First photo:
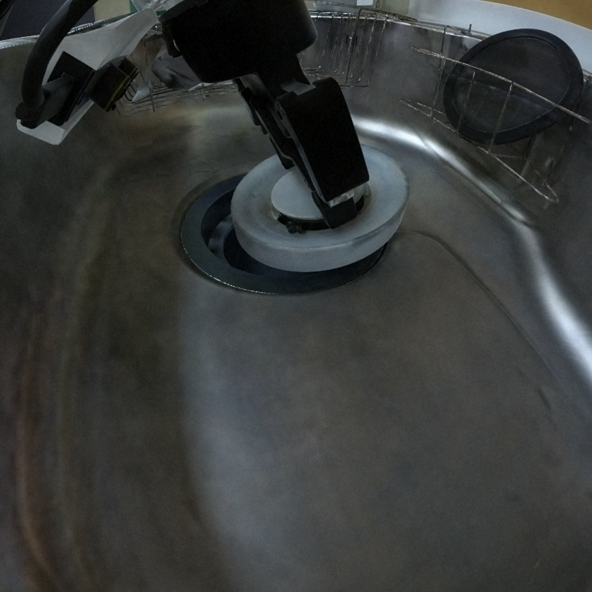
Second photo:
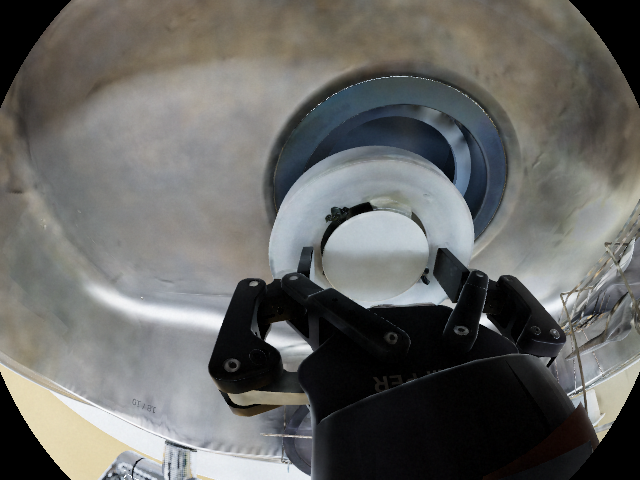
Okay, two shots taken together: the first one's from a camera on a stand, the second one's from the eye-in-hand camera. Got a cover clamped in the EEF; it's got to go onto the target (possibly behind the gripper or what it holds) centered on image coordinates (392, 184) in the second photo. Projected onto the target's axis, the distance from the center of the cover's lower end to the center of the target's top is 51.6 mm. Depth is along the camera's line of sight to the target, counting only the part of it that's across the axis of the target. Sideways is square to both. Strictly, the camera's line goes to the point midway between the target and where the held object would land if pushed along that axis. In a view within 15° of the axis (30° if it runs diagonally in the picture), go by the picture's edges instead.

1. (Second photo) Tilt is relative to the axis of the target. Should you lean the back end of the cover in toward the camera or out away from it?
away
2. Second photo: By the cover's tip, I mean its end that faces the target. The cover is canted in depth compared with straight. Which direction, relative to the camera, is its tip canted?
Away from the camera
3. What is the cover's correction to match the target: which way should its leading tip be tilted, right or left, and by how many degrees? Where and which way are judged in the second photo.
Right, 5.2 degrees
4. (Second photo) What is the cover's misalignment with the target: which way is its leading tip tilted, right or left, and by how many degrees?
Left, 5.2 degrees
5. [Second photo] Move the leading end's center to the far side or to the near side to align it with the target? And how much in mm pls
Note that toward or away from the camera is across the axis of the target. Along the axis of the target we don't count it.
Near side, 11 mm
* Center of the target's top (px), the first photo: (284,240)
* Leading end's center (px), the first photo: (316,202)
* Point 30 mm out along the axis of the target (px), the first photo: (284,214)
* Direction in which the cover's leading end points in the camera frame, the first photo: [0.21, 0.54, 0.81]
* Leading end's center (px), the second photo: (374,246)
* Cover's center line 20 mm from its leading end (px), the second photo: (379,263)
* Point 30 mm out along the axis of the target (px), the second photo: (401,206)
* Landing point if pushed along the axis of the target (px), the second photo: (366,203)
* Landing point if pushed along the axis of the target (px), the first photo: (312,249)
